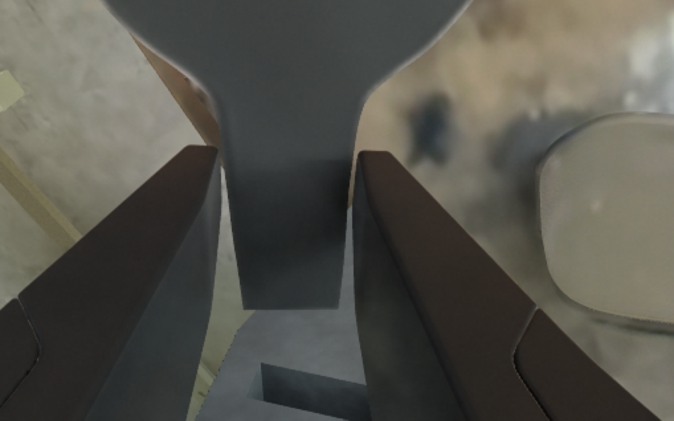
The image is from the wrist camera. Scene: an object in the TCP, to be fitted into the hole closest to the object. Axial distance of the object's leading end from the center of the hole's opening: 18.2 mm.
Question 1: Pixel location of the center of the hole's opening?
[315, 393]

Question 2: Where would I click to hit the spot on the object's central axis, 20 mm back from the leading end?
[288, 202]

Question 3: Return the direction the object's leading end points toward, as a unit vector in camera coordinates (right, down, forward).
[-0.02, 0.82, 0.57]

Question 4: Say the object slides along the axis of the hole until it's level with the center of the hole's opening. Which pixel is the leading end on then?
[294, 384]

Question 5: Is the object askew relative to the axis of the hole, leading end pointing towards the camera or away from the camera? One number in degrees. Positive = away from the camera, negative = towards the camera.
+1

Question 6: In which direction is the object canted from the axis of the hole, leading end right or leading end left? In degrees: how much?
1° left

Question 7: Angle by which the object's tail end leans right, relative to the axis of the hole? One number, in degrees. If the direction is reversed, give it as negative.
+1

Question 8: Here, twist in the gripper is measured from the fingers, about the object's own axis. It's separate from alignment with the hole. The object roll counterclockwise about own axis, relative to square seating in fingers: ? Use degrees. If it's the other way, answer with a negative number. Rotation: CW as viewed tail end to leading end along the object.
0

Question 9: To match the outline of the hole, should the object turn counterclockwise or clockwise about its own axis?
Clockwise

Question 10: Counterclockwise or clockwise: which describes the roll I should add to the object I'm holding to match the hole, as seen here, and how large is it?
Clockwise, 16°.

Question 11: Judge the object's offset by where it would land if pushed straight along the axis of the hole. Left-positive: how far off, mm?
3 mm

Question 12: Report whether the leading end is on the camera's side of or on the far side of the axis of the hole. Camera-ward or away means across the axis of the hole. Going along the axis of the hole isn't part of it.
Far side

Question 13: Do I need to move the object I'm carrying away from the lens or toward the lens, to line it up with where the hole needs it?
I need to move it toward the lens.
